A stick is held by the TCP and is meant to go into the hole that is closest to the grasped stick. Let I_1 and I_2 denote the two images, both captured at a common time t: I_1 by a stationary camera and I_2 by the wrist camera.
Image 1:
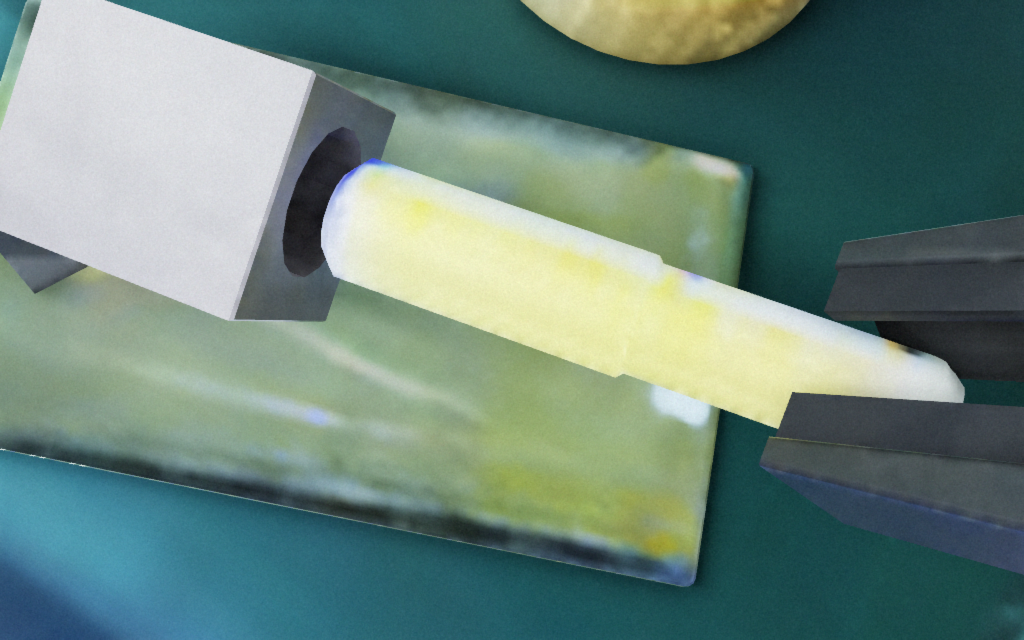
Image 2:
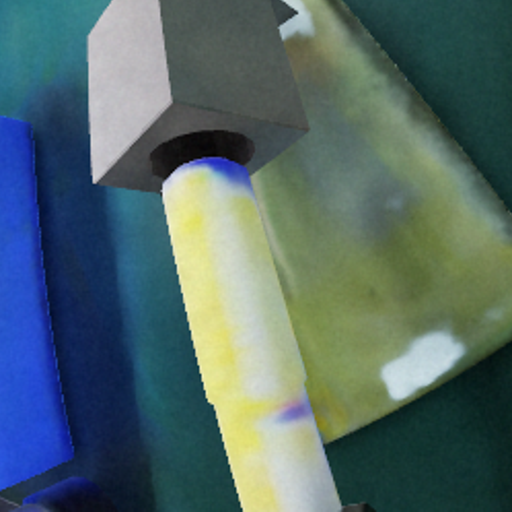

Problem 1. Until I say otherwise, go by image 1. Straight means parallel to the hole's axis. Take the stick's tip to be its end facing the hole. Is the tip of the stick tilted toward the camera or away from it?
toward
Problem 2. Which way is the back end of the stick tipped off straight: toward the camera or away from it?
The back end is tipped away from the camera.
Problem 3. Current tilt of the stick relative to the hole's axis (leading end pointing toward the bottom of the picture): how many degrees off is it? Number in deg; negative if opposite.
1
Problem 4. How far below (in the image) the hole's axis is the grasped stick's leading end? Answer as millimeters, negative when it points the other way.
0
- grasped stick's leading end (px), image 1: (340, 212)
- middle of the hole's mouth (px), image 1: (323, 203)
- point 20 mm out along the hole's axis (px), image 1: (429, 241)
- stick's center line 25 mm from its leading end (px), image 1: (477, 260)
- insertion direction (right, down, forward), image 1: [-0.91, -0.34, 0.22]
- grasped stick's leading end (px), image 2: (203, 171)
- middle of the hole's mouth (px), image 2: (201, 158)
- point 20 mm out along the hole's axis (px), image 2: (215, 234)
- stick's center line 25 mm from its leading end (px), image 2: (226, 269)
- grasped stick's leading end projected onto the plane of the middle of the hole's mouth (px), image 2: (200, 159)
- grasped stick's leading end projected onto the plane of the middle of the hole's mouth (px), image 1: (323, 205)
